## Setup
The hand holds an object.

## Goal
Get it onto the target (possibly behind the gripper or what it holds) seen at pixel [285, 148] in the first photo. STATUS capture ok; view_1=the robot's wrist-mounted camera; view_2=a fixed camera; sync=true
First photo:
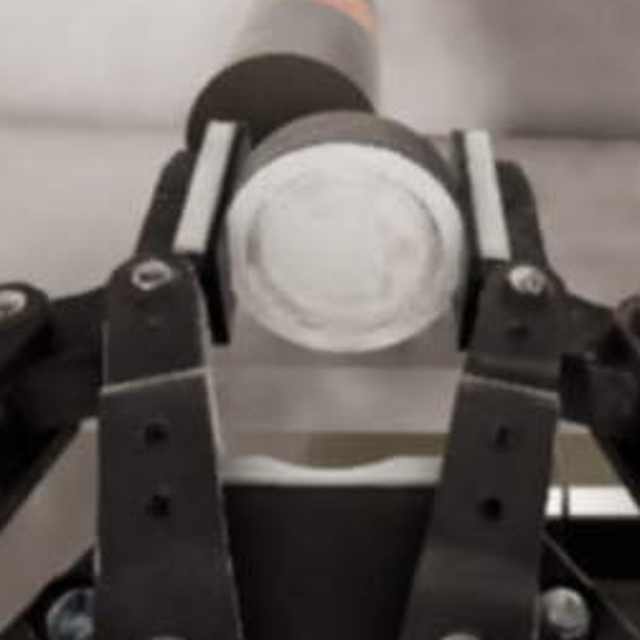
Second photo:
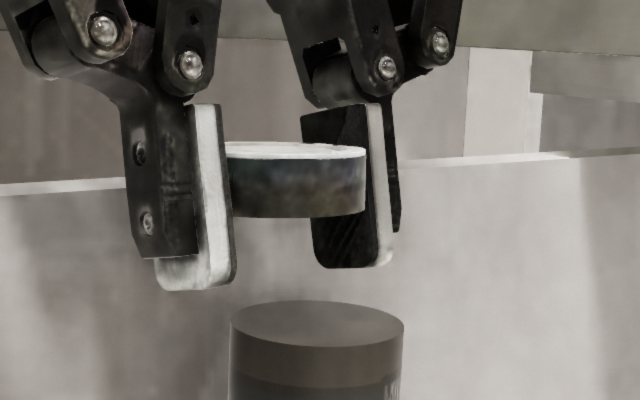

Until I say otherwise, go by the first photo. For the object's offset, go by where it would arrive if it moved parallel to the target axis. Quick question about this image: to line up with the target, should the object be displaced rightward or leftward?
It should be displaced leftward.
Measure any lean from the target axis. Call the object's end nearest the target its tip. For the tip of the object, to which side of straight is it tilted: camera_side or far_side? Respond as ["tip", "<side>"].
["tip", "camera_side"]
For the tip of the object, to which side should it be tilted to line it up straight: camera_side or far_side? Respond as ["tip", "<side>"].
["tip", "far_side"]
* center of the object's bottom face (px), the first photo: (348, 215)
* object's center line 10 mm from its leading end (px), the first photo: (345, 246)
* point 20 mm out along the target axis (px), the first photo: (274, 191)
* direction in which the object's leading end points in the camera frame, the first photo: [-0.05, -0.48, 0.87]
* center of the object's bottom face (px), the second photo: (273, 206)
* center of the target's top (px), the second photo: (317, 321)
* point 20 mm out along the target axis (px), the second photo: (321, 236)
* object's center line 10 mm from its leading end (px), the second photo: (273, 160)
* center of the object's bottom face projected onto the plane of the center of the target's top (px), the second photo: (268, 329)
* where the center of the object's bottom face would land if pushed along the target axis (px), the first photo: (352, 152)
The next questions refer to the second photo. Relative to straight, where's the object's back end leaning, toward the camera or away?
It's leaning away from the camera.
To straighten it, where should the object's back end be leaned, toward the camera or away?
It should be leaned toward the camera.
